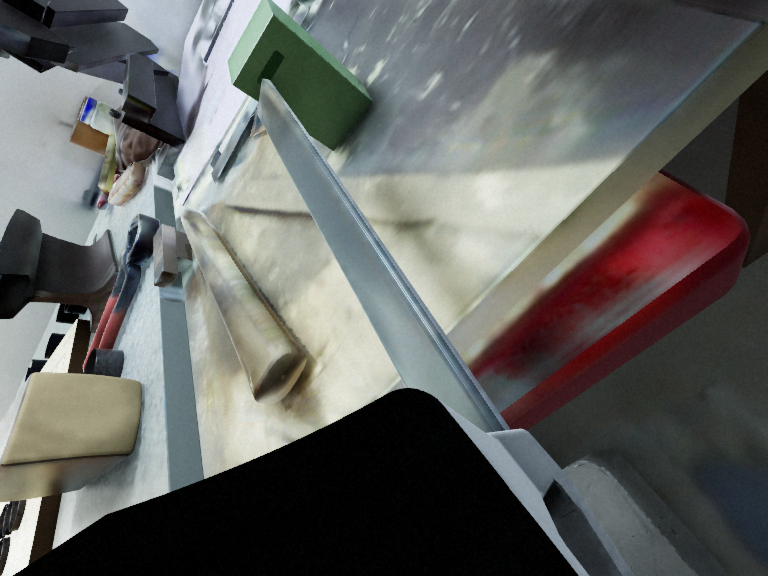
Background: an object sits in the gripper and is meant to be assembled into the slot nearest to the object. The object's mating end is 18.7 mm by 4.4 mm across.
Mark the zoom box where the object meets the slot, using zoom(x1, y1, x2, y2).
zoom(160, 10, 330, 180)
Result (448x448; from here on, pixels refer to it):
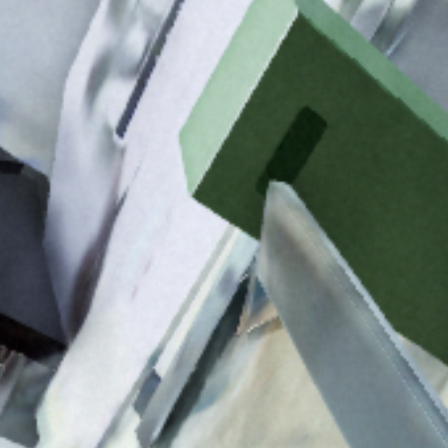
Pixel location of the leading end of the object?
(273, 231)
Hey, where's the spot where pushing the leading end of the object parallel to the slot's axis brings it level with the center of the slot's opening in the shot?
(257, 172)
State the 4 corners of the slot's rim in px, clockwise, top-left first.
(304, 102), (330, 123), (277, 206), (251, 188)
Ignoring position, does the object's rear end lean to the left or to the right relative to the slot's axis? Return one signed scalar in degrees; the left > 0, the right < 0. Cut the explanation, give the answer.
-8
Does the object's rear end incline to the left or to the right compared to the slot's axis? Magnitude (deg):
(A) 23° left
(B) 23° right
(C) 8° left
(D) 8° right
D
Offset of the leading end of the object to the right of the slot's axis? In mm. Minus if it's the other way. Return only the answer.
-8
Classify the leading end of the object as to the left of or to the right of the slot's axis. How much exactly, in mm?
8 mm left
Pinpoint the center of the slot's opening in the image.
(290, 156)
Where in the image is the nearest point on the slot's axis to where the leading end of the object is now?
(309, 214)
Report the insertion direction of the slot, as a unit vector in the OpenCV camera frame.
[-0.32, -0.78, 0.53]
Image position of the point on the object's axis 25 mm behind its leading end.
(308, 290)
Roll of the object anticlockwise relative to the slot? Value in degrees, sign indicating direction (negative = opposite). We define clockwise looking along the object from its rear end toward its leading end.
20
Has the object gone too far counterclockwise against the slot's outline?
Yes
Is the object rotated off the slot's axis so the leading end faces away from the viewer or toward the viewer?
Away
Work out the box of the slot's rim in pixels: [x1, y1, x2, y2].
[251, 102, 330, 206]
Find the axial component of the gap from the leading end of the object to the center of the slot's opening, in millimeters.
25
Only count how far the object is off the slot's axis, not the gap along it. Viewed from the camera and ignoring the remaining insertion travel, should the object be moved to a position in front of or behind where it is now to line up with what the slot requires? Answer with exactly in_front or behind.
in_front
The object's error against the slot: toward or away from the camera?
Away
